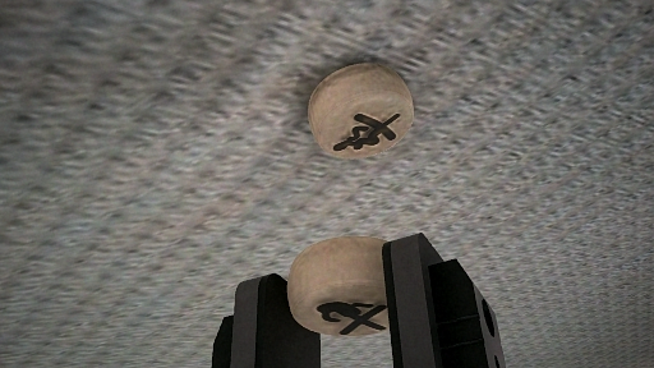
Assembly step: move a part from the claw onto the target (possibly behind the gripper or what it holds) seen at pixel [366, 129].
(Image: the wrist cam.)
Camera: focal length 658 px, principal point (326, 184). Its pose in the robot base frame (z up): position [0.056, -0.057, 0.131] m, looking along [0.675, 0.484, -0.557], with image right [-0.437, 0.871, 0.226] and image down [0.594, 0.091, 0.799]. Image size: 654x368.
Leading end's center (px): (350, 263)
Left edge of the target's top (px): (318, 145)
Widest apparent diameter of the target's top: 100 px
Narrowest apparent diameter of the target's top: 61 px
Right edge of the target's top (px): (415, 114)
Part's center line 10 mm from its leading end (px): (353, 310)
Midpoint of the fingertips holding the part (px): (349, 309)
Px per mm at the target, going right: 4.3
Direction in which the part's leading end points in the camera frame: [-0.03, -0.81, 0.58]
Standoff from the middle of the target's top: 35.3 mm
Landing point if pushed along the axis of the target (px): (312, 130)
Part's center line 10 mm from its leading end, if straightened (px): (363, 309)
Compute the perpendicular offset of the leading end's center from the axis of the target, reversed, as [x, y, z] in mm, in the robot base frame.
[-2.7, 13.0, 0.0]
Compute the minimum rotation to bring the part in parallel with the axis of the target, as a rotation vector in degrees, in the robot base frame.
[-11, -4, 0]
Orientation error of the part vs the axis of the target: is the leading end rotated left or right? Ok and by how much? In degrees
Right, 11.1°
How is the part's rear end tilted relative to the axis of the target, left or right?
Left
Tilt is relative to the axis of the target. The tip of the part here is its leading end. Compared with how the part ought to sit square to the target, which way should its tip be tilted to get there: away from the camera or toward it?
Toward it
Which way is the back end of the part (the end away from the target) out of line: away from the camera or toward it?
Toward it
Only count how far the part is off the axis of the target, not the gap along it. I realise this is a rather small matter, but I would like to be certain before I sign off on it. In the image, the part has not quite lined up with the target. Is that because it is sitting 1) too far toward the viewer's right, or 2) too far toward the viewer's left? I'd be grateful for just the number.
2
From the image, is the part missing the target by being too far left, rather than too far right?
Yes
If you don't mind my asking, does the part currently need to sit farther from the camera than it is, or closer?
farther
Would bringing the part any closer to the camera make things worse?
Yes
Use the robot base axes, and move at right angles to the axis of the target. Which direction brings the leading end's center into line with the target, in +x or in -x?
-x
